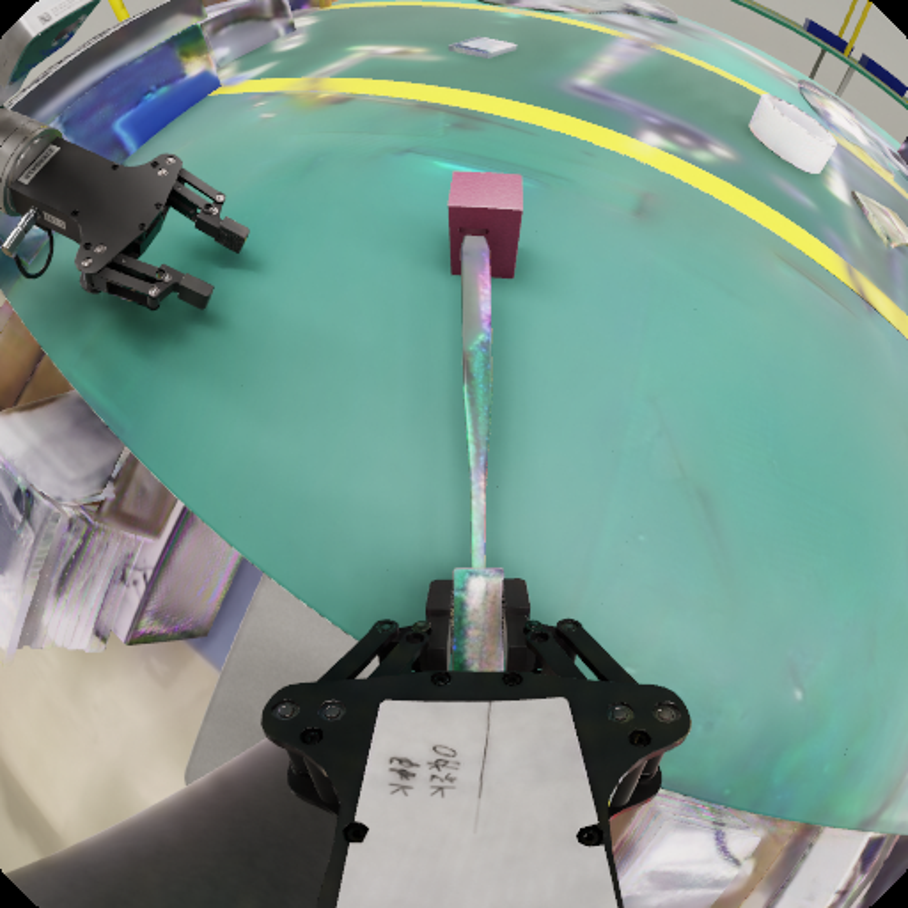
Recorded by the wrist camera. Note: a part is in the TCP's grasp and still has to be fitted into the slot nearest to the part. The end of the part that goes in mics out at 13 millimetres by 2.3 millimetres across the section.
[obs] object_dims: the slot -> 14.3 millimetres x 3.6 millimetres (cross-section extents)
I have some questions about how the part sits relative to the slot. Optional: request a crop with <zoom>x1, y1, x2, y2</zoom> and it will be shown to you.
<zoom>400, 160, 580, 340</zoom>
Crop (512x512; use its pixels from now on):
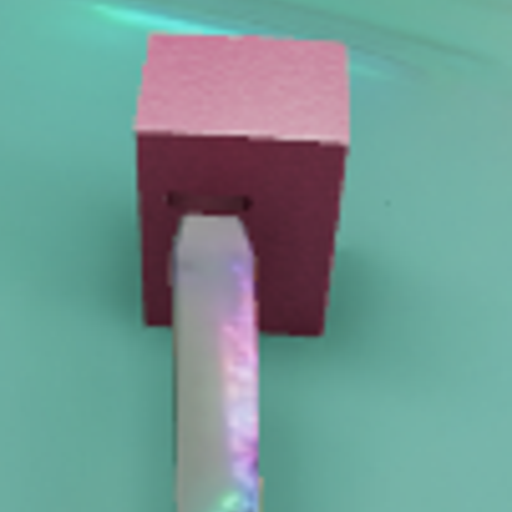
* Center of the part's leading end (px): (211, 219)
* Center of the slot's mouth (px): (207, 201)
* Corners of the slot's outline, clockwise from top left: (164, 192), (251, 196), (250, 211), (164, 207)
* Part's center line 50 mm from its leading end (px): (217, 475)
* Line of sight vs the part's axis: 47°
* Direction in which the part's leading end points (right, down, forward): [0.01, -0.97, 0.24]
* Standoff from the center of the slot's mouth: 6.7 mm
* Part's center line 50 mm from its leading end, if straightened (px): (190, 459)
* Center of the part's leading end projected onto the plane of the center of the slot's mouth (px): (213, 193)

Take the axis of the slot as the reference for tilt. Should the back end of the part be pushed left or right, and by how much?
Left, 5°

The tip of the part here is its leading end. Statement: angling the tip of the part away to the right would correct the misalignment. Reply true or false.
true

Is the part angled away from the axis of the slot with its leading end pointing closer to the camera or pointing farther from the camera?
Closer
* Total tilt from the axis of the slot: 6°
